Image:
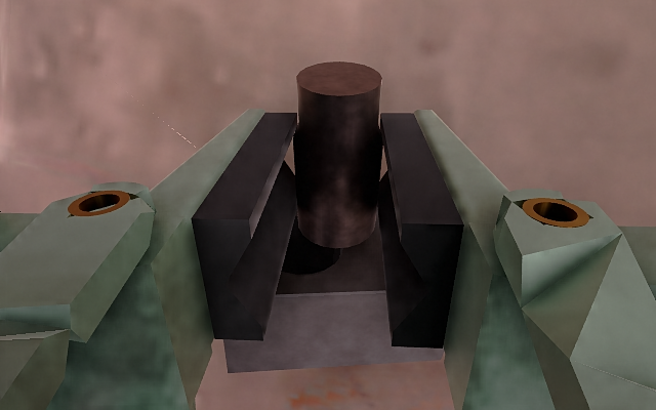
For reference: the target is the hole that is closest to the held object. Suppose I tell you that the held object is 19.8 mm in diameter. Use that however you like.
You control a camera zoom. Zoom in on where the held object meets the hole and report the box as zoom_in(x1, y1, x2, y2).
zoom_in(80, 40, 450, 410)
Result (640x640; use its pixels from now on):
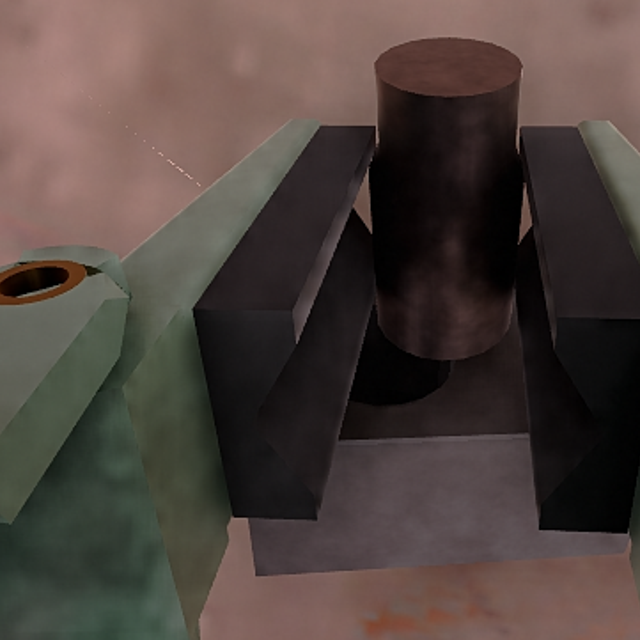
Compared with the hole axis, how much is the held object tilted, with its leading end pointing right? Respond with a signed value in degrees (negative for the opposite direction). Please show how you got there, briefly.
Leading end at (443, 312)
30 mm back along its center line: (447, 128)
If it were straight, that would be at (464, 123)
The difference has a component of 17.0 px left
At about 8.15 px/mm, that's 17.0 / 8.15 = 2.1 mm
Its back end leans asin(2.1 / 30) = 4° that way, so its leading end points right
Answer: +4
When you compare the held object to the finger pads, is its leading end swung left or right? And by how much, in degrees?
Left, 1°
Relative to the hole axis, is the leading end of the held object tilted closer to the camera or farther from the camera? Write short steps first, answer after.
If it were straight, the held object would be seen about 51° from end-on
It's seen about 48° from end-on
Its back end leans 51 - 48 = 3° closer to the camera, so its leading end points farther from the camera
Answer: Farther
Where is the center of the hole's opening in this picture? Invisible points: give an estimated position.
(381, 351)
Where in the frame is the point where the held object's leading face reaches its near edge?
(443, 360)
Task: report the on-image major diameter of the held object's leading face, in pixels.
134 px
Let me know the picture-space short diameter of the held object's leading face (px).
90 px
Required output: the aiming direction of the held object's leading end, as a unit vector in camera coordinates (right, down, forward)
[0.00, 0.77, 0.64]
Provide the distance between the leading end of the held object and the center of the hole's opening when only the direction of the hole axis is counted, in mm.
9.0 mm
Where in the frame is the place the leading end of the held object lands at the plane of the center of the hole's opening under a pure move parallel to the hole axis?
(439, 357)
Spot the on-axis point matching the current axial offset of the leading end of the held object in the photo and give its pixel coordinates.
(383, 305)
